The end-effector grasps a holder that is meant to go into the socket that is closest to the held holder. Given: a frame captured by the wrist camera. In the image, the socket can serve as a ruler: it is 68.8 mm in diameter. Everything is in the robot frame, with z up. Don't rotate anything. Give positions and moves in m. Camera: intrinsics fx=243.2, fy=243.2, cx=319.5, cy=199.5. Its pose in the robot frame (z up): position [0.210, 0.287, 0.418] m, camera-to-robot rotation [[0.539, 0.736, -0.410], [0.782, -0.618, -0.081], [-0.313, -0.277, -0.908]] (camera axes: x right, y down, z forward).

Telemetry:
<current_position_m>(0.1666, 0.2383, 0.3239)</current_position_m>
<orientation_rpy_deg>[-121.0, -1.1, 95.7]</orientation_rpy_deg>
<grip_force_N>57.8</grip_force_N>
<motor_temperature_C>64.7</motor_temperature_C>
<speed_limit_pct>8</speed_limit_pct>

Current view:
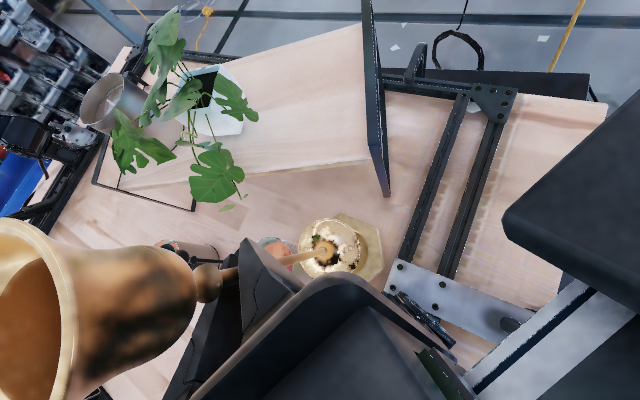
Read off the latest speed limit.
8%
